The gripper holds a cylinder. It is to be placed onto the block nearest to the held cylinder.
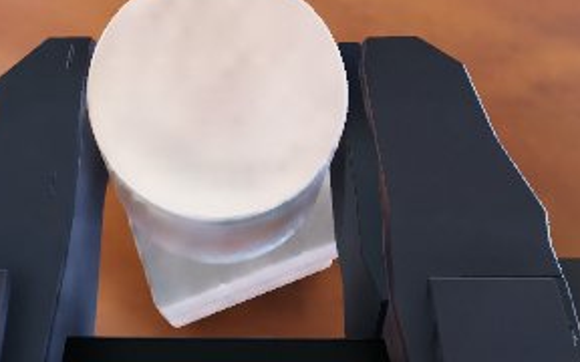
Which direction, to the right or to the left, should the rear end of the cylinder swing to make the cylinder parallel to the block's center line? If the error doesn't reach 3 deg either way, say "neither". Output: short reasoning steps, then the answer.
Lower end at (216, 152)
20 mm back along its center line: (216, 109)
If it were straight, that would be at (205, 109)
The difference has a component of 10.6 px to the right
At about 8.12 px/mm, that's 10.6 / 8.12 = 1.3 mm
Its rear end leans asin(1.3 / 20) = 4° that way, so its lower end points to the left
=> Left
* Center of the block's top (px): (223, 173)
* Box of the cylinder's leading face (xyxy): [110, 50, 324, 264]
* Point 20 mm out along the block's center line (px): (214, 136)
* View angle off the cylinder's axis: 15 deg

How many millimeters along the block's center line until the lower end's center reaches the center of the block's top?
Can't tell exactly from nearly end-on: probably 0 to 17 mm. A side view would settle it.
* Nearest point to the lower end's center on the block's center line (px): (218, 154)
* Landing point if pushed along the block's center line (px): (221, 171)
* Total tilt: 4 deg
